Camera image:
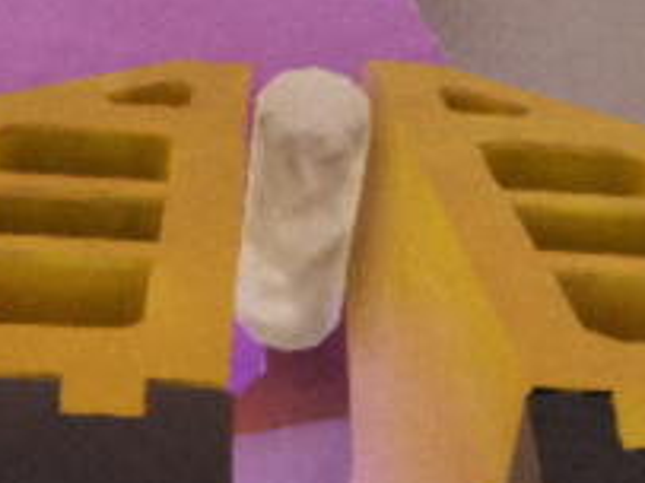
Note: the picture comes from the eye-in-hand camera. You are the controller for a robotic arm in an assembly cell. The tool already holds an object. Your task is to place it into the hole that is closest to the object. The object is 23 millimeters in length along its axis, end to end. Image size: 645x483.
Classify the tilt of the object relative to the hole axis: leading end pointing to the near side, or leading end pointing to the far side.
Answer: far side

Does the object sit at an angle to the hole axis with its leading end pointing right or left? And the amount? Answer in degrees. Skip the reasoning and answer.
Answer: left, 1°

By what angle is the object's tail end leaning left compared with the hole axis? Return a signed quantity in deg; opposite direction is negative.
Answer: -1

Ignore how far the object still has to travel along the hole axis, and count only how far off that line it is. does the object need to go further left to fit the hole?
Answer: yes
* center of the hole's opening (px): [185, 347]
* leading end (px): [285, 317]
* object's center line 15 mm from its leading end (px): [304, 180]
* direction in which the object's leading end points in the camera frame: [-0.11, 0.65, 0.75]
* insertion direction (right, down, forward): [-0.10, 0.75, 0.66]
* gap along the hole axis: 4 mm
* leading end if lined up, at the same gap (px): [188, 304]
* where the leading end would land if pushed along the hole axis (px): [281, 360]
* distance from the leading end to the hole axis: 7 mm
